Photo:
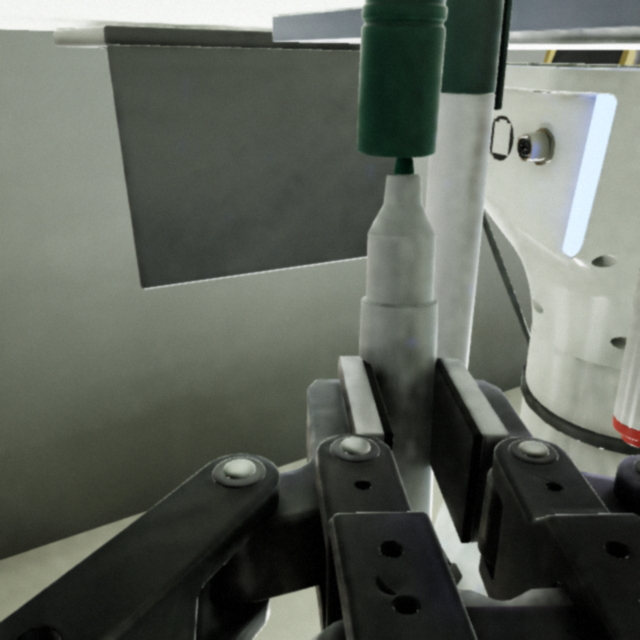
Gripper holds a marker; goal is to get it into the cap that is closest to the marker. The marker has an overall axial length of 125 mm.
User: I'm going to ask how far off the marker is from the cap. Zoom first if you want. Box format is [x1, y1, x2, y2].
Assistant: [320, 120, 480, 280]
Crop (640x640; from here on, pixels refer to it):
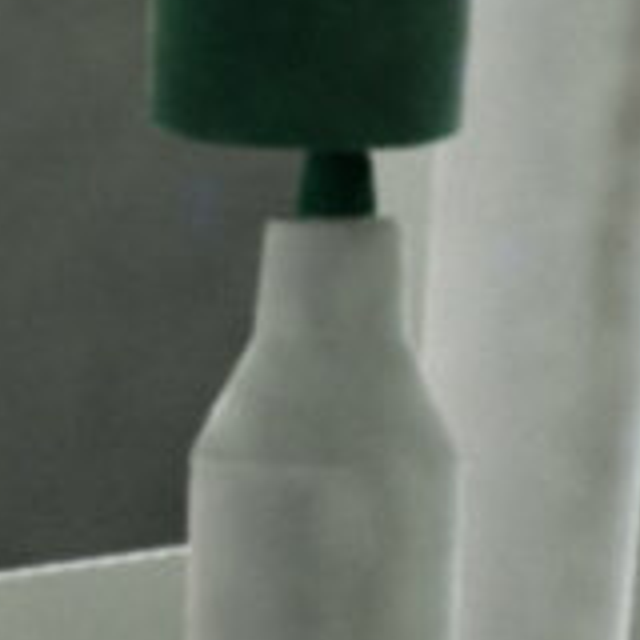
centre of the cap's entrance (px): (303, 127)
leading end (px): (338, 137)
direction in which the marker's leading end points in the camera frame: [0.00, -0.98, -0.22]
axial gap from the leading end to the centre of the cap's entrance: 0.5 mm
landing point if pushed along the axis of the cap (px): (338, 127)
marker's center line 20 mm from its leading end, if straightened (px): (320, 518)
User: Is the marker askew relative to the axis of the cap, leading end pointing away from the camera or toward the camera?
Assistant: away
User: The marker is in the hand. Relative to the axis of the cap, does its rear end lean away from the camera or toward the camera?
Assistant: toward
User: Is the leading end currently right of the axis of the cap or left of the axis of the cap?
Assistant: right
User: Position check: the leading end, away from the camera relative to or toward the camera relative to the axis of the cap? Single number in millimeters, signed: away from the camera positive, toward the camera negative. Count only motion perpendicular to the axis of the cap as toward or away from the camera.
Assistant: +0.3
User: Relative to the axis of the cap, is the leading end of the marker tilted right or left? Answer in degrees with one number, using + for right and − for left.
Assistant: -1
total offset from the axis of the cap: 1.8 mm
